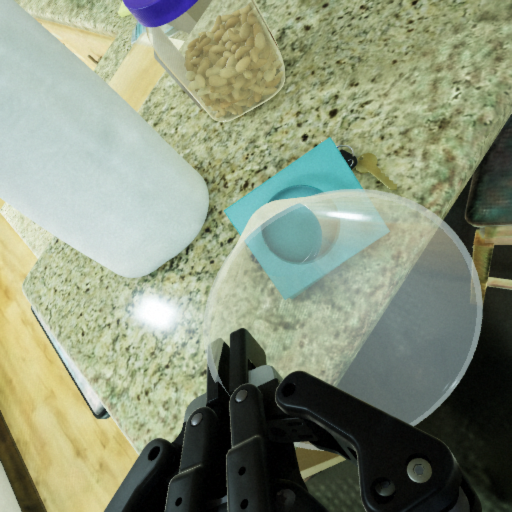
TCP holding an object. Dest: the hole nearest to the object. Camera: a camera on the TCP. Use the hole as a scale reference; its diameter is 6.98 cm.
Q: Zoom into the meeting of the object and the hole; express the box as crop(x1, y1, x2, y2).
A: crop(160, 130, 430, 400)
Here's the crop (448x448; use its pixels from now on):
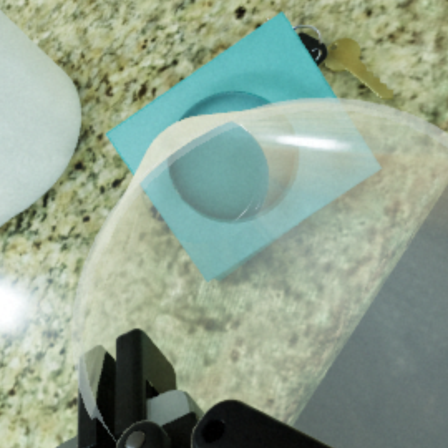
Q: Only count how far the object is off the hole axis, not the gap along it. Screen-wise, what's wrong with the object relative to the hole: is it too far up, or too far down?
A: It's too far down on the screen.
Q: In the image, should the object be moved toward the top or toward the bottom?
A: Top
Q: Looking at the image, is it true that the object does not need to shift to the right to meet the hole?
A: No
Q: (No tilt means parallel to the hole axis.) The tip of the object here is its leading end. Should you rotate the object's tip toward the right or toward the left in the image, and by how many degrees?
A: Toward the right, 4°
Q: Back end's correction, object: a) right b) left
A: b
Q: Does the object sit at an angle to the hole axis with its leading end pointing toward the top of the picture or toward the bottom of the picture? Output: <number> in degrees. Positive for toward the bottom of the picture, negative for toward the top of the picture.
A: -6
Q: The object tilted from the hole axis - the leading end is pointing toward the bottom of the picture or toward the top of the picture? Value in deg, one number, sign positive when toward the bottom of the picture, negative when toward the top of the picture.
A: -6
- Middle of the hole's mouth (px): [233, 158]
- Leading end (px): [203, 179]
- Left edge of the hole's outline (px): [167, 158]
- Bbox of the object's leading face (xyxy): [143, 119, 262, 236]
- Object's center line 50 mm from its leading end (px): [218, 201]
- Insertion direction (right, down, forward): [0.01, -0.14, 0.99]
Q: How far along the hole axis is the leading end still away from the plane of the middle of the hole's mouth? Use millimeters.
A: Unclear from nearly end-on: probably 0 to 12 mm. A side view would settle it.
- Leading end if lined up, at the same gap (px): [234, 158]
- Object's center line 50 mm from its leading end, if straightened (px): [210, 190]
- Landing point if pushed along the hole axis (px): [203, 178]
